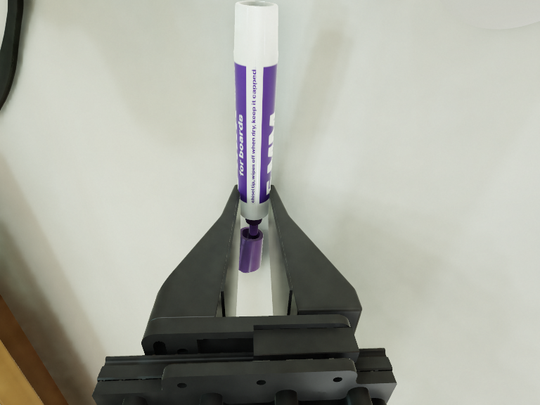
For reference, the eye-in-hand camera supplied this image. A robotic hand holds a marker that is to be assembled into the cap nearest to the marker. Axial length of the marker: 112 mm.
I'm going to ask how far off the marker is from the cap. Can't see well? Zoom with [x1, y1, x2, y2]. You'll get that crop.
[190, 190, 290, 290]
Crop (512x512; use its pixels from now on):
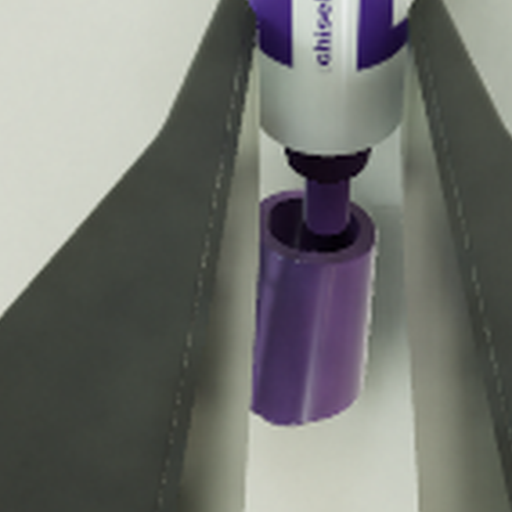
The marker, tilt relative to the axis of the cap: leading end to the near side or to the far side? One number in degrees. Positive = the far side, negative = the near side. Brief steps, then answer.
If it were straight, the marker would be seen about 54° from end-on
It's seen about 44° from end-on
Its back end leans 54 - 44 = 10° to the near side, so its leading end points to the far side
Answer: 10
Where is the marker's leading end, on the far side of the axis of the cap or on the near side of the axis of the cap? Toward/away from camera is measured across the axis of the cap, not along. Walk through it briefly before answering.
Leading end at (326, 231), cap at (313, 224)
Gap along the axis ≈ 4.5 mm
Pushed straight in, it lands at (321, 263)
Its miss has a component of 37.2 px to the near side
Scale that way ≈ 5.12 px/mm
Offset = 37.2 / 5.12 = 7.3 mm
Answer: near side
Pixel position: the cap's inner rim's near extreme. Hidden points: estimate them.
(308, 252)
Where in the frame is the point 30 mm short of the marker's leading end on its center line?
(329, 22)
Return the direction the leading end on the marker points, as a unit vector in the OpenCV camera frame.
[-0.04, 0.77, 0.64]
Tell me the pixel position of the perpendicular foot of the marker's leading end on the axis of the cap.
(317, 193)
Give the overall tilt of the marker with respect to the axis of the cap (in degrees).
12°
